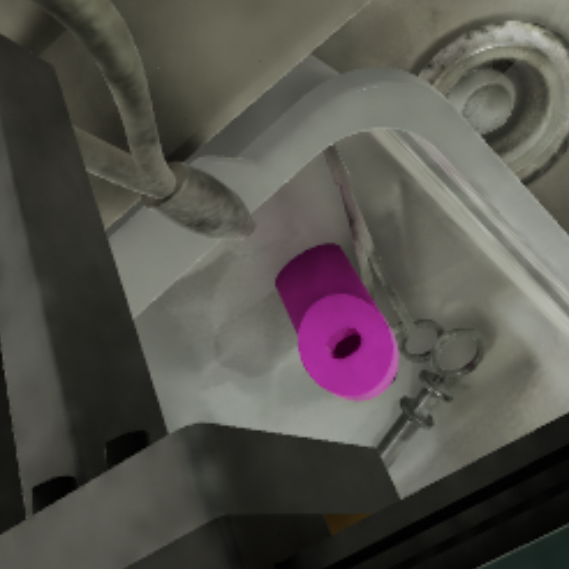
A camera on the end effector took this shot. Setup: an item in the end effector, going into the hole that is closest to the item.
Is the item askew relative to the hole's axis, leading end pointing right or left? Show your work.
Leading end at (244, 228)
50 mm back along its center line: (118, 159)
If it were straight, that would be at (172, 158)
The difference has a component of 57.4 px left
At about 4.87 px/mm, that's 57.4 / 4.87 = 11.8 mm
Its rear end leans asin(11.8 / 50) = 14° that way, so its leading end points right
Answer: Right

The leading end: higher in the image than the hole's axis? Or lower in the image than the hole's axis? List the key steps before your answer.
Leading end at (244, 228), hole at (343, 343)
Gap along the axis ≈ 141.8 mm
Pushed straight in, it lands at (342, 326)
Its miss has a component of 17.1 px up in the image
Scale that way ≈ 2.87 px/mm
Offset = 17.1 / 2.87 = 6.0 mm
Answer: Higher

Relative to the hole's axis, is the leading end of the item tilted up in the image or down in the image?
Down
